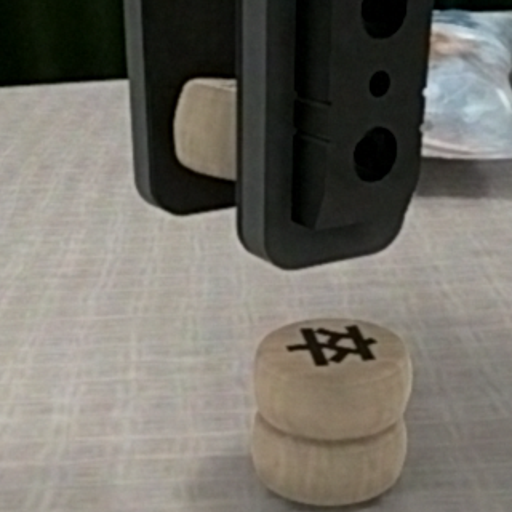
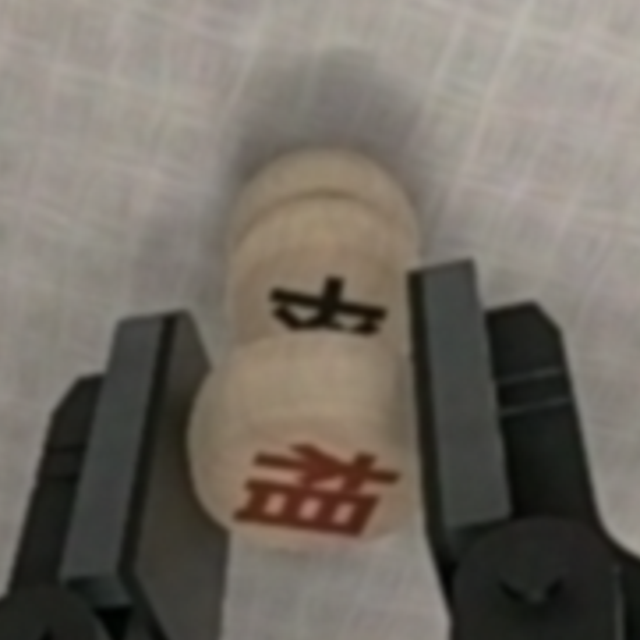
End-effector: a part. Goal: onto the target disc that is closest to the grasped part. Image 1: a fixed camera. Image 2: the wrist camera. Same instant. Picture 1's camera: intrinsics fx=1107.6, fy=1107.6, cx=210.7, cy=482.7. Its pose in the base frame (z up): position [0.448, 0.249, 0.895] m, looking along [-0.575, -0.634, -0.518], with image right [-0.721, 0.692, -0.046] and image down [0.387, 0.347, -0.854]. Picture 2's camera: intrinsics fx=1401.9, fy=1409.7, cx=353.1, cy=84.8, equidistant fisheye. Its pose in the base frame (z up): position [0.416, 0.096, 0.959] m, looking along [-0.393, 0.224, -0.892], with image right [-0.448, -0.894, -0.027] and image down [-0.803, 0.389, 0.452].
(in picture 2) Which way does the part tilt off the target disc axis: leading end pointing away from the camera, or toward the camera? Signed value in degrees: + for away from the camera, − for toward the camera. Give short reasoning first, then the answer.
If it were straight, the part would be seen about 40° from end-on
It's seen about 51° from end-on
Its rear end leans 51 - 40 = 11° away from the camera, so its leading end points toward the camera
Final answer: -11
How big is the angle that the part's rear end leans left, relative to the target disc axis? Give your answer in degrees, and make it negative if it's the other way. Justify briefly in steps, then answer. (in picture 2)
Leading end at (314, 401)
10 mm back along its center line: (316, 483)
If it were straight, that would be at (309, 469)
The difference has a component of 9.0 px right
At about 10.64 px/mm, that's 9.0 / 10.64 = 0.8 mm
Its rear end leans asin(0.8 / 10) = 5° that way, so its leading end points left
Final answer: -5
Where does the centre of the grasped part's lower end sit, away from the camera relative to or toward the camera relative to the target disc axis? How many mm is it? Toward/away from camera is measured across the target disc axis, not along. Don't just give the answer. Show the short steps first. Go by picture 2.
Picture 2: leading end at (314, 401), target disc at (324, 323)
Picture 1: leading end at (260, 172), target disc at (331, 344)
Let g be the gap along the axis, d the offset away from picture 2's camera, and s the offset to the right in picture 2
s ≈ -0.4 mm
In picture 2 it looks 7.8 mm out along the axis: 0.6 g + 0.8 d = 7.8
In picture 1 it looks 23.5 mm out along the axis: 0.91 g + 0.13 d + 0.39 s = 23.5
Solving: g = 27.6 mm, d = -10.9 mm
Final answer: Toward, 10.9 mm
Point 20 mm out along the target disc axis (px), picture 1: (333, 216)
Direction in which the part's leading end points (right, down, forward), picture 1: [-0.12, 0.91, 0.40]
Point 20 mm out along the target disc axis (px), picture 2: (316, 433)
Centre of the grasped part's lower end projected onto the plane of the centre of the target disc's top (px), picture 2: (326, 248)
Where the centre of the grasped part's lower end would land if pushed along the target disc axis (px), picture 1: (264, 355)
